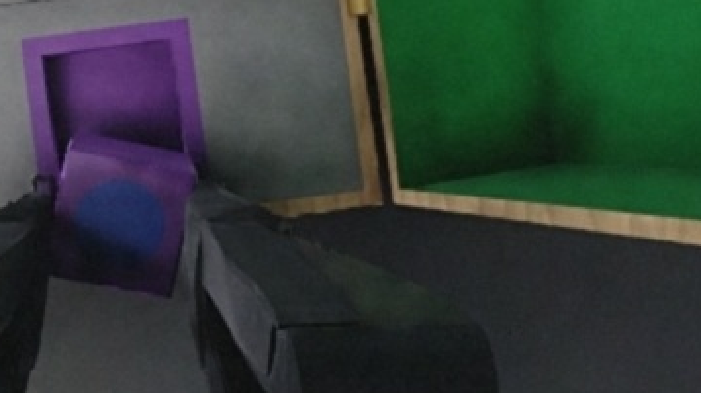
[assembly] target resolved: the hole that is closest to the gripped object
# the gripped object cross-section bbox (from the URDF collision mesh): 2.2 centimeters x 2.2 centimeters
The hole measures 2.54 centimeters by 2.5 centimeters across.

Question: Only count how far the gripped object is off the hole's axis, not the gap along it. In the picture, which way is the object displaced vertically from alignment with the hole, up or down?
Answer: Down
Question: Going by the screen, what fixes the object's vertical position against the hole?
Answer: Bring it higher
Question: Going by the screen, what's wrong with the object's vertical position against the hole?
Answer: It's low
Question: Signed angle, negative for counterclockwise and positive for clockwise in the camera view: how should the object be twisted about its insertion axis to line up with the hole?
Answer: -18°
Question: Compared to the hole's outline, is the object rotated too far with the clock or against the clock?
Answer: with
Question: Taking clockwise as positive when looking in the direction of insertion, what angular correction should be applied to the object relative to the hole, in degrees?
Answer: -18°
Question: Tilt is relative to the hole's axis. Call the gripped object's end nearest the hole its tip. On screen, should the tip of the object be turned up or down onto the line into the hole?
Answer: down
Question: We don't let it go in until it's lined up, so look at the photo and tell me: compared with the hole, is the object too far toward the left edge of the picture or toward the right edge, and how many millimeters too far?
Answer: Toward the right edge, 1.2 mm
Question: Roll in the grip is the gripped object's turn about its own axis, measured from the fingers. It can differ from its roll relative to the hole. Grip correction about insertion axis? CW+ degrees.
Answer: -11°
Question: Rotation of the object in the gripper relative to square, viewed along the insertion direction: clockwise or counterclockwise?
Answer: Clockwise
